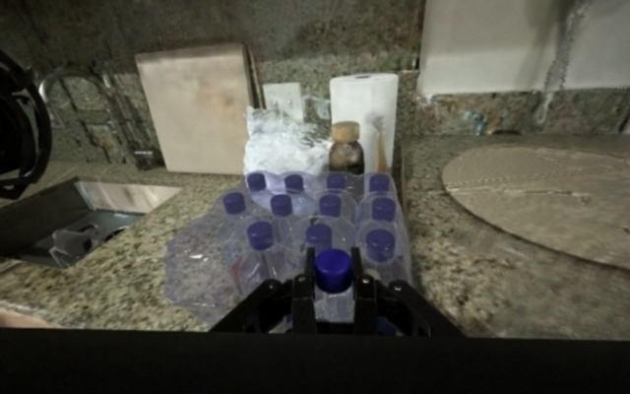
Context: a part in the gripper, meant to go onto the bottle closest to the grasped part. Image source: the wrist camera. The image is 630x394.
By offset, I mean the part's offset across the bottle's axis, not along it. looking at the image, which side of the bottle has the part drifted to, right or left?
left

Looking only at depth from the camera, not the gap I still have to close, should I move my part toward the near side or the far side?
Toward the near side.

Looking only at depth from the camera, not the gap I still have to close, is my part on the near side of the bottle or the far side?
It's on the far side.

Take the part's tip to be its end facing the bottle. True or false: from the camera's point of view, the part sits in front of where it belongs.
False

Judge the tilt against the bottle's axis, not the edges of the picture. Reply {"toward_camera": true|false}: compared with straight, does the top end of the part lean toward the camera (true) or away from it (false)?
{"toward_camera": false}

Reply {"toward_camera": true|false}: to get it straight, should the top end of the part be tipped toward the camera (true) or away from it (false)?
{"toward_camera": true}

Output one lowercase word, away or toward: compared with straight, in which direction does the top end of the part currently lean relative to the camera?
away
